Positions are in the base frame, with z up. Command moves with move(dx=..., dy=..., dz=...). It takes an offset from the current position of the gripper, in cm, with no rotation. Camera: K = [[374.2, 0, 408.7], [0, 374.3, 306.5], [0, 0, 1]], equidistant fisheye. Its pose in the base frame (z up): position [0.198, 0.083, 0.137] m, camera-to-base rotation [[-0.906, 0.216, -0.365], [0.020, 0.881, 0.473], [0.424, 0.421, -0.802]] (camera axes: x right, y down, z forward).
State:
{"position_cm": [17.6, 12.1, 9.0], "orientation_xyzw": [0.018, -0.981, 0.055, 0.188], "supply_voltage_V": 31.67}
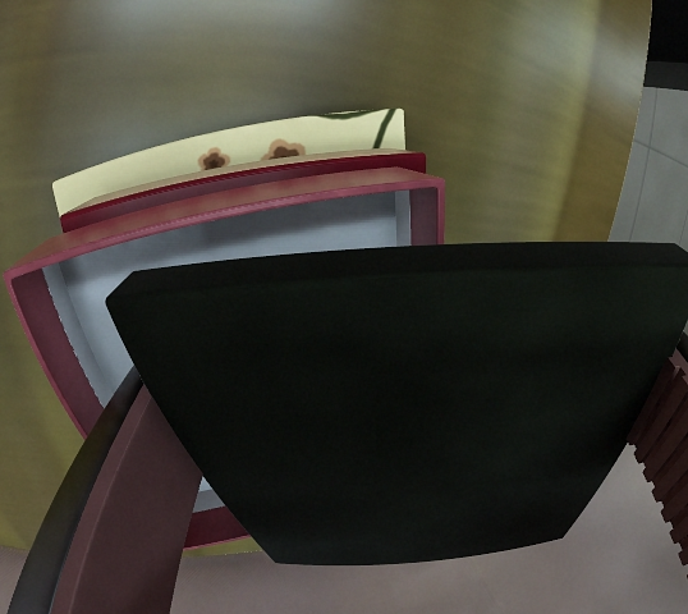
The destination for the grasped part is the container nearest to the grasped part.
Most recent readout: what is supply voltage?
31.67 V
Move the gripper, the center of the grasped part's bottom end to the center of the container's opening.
move(dx=2.6, dy=-0.1, dz=-1.9)
